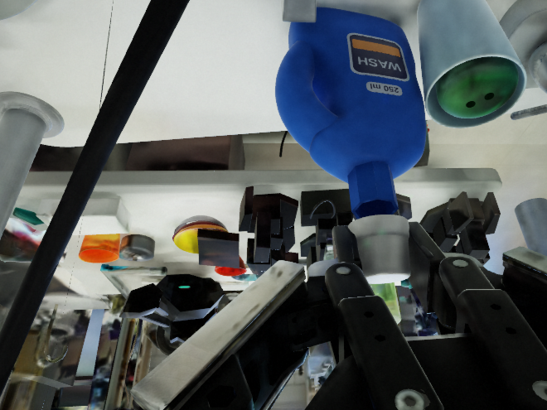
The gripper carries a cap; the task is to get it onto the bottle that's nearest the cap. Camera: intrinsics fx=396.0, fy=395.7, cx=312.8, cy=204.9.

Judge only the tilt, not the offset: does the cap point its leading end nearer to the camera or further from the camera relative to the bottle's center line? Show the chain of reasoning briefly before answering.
Leading end at (377, 224)
20 mm back along its center line: (382, 271)
If it were straight, that would be at (384, 269)
The difference has a component of 3.0 px further from the camera
At about 0.92 px/mm, that's 3.0 / 0.92 = 3.3 mm
Its tail end leans asin(3.3 / 20) = 9° that way, so its leading end points nearer to the camera
So: nearer
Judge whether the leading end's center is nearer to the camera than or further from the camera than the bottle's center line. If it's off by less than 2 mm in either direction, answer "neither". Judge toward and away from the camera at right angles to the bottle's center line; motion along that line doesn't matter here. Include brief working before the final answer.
Leading end at (377, 224), bottle at (375, 210)
Gap along the axis ≈ 7.3 mm
Pushed straight on, it lands at (375, 209)
Its miss has a component of 0.1 px nearer to the camera
Scale that way ≈ 1.15 px/mm
Offset = 0.1 / 1.15 = 0.1 mm
So: neither
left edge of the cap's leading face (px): (347, 227)
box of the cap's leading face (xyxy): [347, 214, 408, 234]
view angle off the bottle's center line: 60 degrees
